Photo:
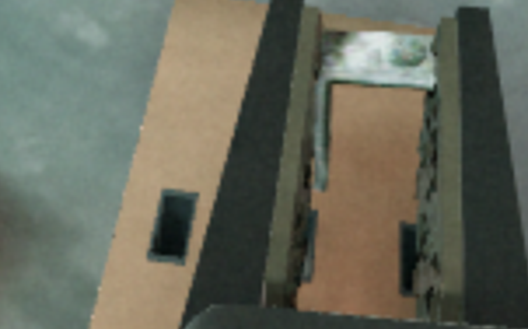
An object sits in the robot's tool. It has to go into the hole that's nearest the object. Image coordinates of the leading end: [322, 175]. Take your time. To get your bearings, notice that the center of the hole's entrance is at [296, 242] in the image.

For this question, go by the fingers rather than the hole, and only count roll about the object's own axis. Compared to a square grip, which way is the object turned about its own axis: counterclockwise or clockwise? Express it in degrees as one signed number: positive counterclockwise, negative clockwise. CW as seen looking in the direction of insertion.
-0.2
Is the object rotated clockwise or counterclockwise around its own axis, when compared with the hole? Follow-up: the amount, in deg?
Clockwise, 1.2 deg
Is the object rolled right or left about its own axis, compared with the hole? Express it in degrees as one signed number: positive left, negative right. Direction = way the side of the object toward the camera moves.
1.2
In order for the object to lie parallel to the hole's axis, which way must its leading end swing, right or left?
Left
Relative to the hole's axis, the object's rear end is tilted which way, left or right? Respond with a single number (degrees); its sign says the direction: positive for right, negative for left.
-7.1
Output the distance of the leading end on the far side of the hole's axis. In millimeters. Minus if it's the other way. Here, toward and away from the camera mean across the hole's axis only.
0
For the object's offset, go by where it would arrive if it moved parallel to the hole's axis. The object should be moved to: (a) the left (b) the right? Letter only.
a
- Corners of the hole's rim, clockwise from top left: [284, 211], [314, 215], [309, 275], [277, 271]
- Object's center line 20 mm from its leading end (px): [325, 62]
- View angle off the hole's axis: 42.3 deg
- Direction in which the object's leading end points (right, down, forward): [-0.03, 0.79, 0.61]
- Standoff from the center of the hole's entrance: 14 mm
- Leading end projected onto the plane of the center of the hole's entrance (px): [307, 245]
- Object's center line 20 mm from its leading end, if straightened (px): [344, 65]
